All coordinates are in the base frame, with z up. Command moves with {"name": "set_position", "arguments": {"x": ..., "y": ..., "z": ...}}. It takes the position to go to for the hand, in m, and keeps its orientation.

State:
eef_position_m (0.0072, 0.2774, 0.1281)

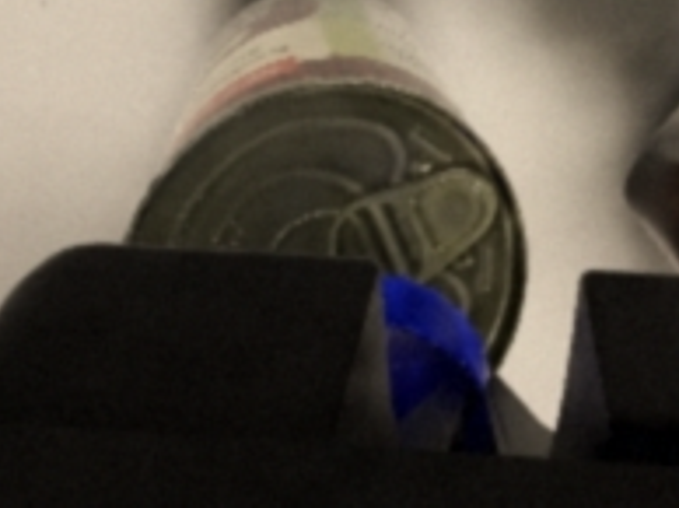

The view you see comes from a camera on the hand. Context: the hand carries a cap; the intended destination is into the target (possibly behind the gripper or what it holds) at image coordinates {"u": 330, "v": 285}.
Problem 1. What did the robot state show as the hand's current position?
(0.0072, 0.2774, 0.1281)
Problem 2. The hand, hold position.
{"name": "set_position", "arguments": {"x": 0.0072, "y": 0.2774, "z": 0.1281}}
